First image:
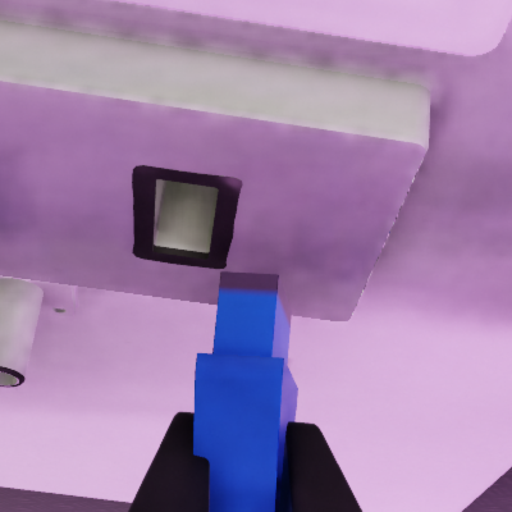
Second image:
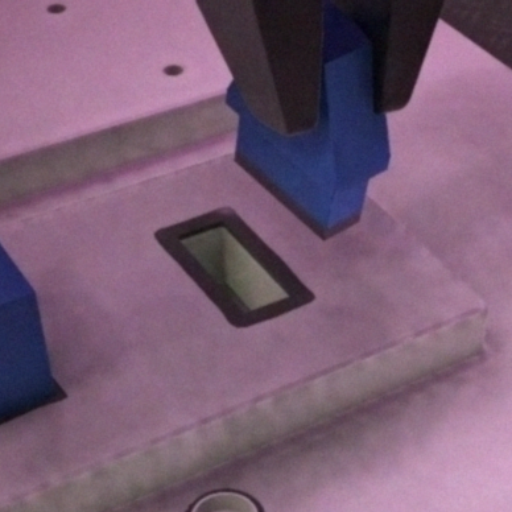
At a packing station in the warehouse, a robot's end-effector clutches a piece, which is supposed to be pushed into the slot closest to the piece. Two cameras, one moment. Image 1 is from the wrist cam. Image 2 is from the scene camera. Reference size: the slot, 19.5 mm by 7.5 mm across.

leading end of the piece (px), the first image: (258, 292)
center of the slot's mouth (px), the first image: (183, 221)
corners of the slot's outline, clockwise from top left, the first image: (154, 178), (219, 187), (208, 260), (151, 252)
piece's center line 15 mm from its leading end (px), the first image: (247, 418)
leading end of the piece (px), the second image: (295, 190)
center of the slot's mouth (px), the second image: (233, 264)
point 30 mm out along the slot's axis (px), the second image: (224, 65)
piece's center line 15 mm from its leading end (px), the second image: (311, 102)
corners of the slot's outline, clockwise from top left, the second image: (175, 236), (222, 219), (294, 295), (244, 313)
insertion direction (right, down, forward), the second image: [-0.02, 0.74, 0.68]
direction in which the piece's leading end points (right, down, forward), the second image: [-0.15, 0.63, 0.76]
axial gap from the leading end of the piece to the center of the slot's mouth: 8.2 mm
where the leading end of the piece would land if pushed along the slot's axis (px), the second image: (296, 240)
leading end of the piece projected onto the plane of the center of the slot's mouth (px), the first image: (265, 231)
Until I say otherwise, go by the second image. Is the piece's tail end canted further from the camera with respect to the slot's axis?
no
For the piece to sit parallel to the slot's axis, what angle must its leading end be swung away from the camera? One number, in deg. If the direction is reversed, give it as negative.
-8
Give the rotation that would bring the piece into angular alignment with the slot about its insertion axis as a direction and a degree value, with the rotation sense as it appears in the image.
clockwise 11 deg
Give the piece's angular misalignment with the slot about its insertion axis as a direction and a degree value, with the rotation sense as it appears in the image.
anticlockwise 11 deg
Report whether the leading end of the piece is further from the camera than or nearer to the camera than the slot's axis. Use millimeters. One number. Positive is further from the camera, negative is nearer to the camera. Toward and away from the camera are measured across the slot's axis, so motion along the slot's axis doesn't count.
5.3
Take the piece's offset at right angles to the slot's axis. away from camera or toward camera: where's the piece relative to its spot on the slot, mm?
away from camera, 5.3 mm
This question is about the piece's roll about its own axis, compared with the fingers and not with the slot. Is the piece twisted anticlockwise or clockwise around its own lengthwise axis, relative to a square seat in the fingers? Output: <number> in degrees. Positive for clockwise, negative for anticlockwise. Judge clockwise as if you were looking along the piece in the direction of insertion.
-14
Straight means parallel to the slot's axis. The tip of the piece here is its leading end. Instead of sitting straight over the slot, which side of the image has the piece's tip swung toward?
Left
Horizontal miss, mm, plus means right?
8.6 mm
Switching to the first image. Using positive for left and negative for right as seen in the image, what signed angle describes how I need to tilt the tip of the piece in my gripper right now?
-2°
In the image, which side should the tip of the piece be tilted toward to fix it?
Right
